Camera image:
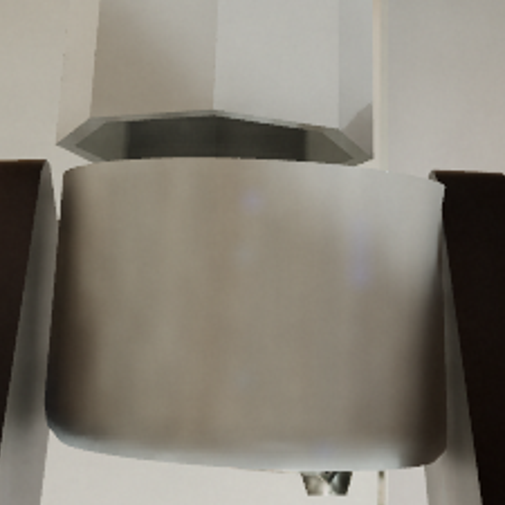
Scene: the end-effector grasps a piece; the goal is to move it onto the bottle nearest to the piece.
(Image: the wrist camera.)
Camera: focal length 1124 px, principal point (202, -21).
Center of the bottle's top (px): (214, 153)
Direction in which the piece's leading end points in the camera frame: [0.05, -0.95, 0.29]
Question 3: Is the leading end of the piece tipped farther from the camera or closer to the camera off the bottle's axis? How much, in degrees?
Closer, 5 degrees
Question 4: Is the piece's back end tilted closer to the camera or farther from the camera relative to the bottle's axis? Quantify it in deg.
Farther, 5 degrees
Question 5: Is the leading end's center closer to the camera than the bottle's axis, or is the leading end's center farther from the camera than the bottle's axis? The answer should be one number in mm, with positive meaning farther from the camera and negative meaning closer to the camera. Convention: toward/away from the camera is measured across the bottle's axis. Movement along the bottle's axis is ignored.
2
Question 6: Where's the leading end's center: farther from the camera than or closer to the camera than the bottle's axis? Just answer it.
Farther
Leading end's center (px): (254, 186)
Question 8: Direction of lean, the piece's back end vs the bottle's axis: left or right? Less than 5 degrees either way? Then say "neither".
neither
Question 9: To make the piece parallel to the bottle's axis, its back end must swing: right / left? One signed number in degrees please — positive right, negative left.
-1
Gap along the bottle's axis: 2 mm
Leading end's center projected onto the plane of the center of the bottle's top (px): (255, 161)
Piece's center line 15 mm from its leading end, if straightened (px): (245, 388)
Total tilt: 5 degrees
